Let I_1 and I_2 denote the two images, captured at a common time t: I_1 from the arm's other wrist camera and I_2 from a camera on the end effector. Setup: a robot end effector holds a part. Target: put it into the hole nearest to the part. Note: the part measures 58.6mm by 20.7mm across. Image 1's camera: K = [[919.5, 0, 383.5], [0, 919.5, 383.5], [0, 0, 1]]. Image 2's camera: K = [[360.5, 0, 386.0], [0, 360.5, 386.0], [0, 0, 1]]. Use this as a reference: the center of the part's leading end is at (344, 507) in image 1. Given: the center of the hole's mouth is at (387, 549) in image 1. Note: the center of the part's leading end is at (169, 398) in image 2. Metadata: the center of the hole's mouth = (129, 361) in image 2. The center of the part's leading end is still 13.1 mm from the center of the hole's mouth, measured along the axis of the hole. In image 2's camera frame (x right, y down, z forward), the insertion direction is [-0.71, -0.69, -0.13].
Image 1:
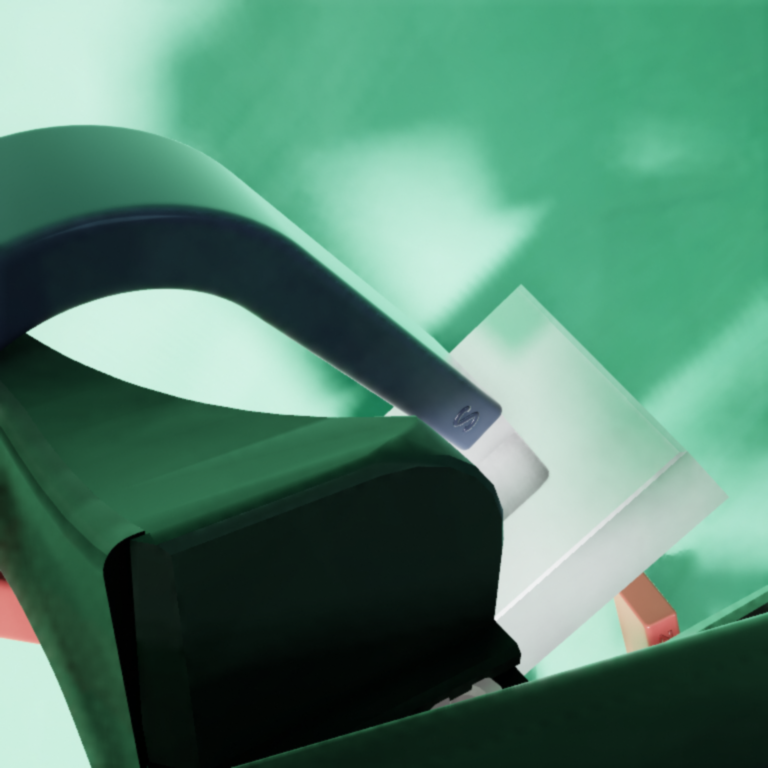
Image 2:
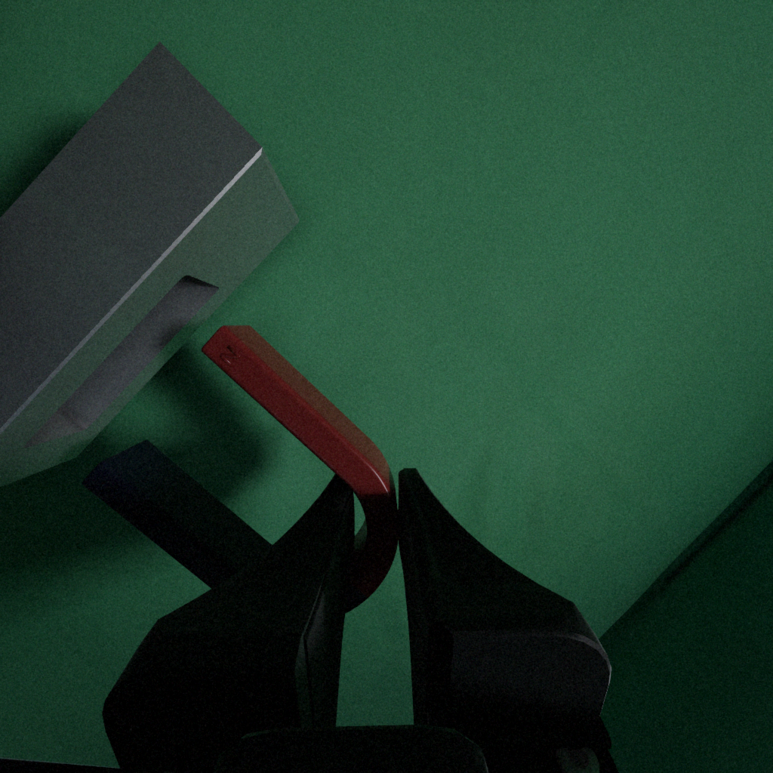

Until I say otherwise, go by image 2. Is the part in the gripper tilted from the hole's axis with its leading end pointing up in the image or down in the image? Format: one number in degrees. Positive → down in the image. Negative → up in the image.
-0.1

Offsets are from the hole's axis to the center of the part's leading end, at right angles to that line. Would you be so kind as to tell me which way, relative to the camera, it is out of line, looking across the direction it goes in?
Away from the camera

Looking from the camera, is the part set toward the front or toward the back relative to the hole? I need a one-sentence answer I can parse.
It is set toward the back.

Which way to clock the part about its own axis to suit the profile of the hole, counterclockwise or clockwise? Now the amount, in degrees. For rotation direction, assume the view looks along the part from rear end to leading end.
3.9° clockwise
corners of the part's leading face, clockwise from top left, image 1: (433, 337), (509, 412), (250, 683), (199, 589)
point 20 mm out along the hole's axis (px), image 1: (318, 521)
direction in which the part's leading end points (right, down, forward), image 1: [0.52, 0.36, 0.77]
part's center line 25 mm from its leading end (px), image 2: (236, 457)
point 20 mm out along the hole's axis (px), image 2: (187, 411)
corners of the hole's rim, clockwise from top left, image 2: (185, 273), (220, 287), (86, 429), (20, 449)
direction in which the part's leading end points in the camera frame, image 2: [-0.71, -0.69, -0.13]
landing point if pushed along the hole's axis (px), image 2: (132, 366)
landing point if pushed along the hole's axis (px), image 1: (386, 526)
